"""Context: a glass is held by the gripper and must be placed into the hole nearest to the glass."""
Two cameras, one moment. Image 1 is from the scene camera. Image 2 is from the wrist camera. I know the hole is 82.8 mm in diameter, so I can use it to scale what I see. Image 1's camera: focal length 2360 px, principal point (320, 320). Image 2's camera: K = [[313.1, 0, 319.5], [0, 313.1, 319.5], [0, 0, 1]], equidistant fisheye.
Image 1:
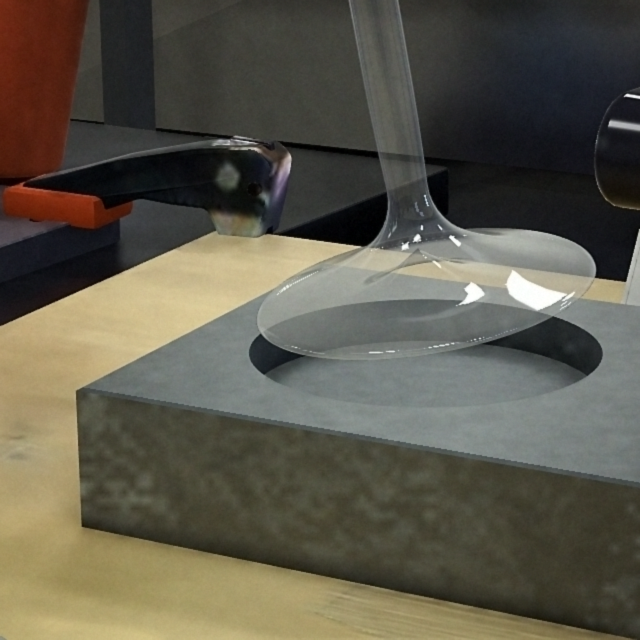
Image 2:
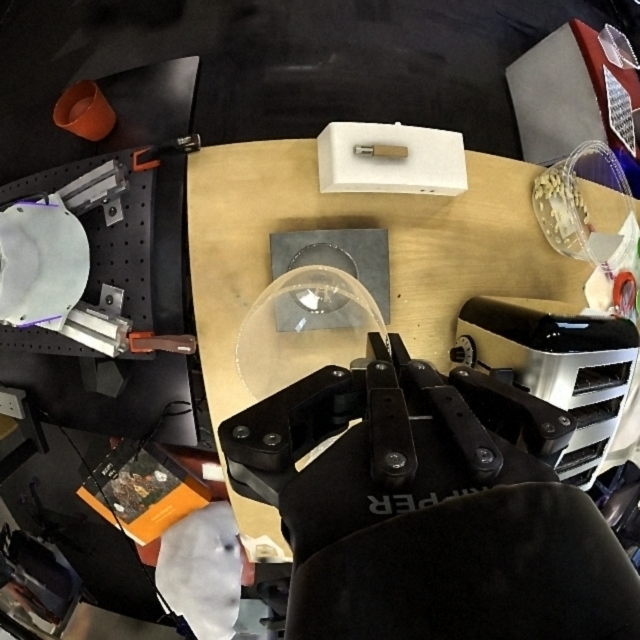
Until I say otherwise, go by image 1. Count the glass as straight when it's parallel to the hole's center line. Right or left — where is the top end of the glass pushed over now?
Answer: It is pushed over to the left.

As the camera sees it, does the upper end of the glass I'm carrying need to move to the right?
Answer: Yes

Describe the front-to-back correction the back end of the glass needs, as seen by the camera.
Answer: Leaning away from the camera

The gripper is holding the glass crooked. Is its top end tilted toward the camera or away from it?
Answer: toward

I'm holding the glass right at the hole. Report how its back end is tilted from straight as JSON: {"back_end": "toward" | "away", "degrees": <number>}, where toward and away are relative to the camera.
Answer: {"back_end": "toward", "degrees": 3.3}
